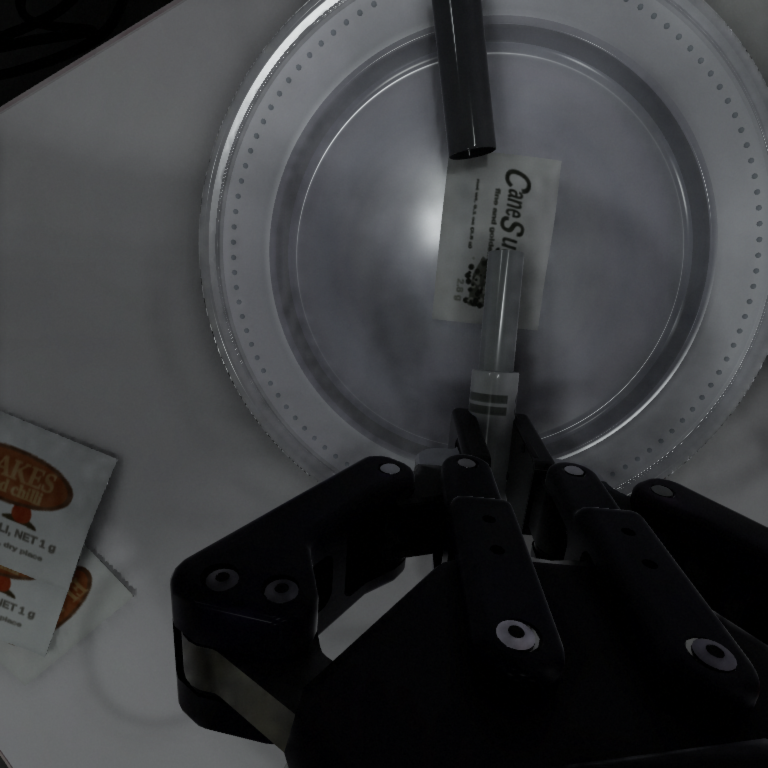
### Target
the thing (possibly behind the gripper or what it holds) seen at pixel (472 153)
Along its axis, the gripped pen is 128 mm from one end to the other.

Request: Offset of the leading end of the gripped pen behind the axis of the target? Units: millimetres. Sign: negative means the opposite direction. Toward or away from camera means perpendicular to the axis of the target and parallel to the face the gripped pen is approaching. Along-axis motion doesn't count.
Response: -5.0

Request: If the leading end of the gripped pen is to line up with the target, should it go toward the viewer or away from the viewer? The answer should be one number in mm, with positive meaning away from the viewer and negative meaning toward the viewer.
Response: 5.0

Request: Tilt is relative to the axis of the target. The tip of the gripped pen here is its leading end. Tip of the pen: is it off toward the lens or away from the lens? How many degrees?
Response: Away from the lens, 9°

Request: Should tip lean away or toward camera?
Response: toward

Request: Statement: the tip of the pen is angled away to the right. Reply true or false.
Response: true

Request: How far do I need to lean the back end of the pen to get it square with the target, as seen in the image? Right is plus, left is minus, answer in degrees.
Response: 11°

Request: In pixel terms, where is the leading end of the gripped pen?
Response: (506, 253)

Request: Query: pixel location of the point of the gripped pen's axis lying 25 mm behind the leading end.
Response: (498, 335)

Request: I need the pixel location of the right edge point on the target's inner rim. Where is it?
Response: (495, 148)

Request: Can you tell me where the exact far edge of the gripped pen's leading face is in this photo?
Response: (505, 256)

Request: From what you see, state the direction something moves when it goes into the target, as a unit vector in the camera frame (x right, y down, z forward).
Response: [-0.15, -0.97, -0.21]

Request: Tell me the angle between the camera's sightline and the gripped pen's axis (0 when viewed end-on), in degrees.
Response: 80

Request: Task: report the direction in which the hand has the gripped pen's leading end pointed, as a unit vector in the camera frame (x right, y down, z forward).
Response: [0.07, -0.99, -0.09]

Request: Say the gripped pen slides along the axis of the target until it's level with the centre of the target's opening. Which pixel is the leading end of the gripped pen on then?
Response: (495, 145)
